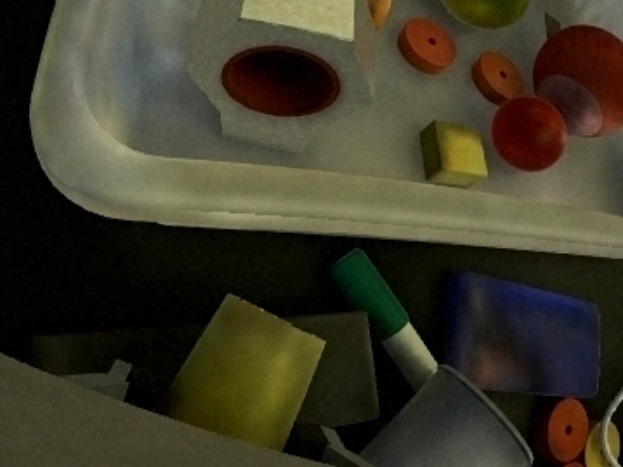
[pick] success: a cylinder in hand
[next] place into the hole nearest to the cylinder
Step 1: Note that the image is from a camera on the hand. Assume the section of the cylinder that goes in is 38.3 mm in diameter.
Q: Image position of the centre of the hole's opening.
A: (280, 84)

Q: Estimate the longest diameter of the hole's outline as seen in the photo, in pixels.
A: 106 px

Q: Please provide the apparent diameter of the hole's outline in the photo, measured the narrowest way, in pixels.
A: 62 px

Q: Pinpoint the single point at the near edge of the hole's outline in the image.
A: (283, 51)

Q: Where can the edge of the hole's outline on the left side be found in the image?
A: (227, 79)

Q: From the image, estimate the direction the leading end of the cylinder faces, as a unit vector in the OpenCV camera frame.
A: [0.45, -0.89, 0.08]

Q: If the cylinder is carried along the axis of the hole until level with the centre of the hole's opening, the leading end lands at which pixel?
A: (303, 76)

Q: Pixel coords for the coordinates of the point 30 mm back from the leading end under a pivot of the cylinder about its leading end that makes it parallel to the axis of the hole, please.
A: (266, 419)

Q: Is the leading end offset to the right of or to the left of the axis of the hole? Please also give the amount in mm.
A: right, 7.8 mm

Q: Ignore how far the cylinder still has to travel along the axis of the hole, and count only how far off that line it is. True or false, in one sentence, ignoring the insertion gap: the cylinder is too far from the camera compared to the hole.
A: False, it is not too far from the camera.

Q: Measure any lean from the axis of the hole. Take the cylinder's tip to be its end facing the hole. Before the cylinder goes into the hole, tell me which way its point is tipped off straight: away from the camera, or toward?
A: Toward

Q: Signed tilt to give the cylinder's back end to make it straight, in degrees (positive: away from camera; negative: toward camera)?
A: -11°

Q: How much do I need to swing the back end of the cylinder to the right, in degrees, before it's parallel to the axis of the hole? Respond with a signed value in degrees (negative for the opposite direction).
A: 20

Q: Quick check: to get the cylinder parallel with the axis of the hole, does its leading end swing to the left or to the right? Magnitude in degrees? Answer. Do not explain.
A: left, 20 degrees
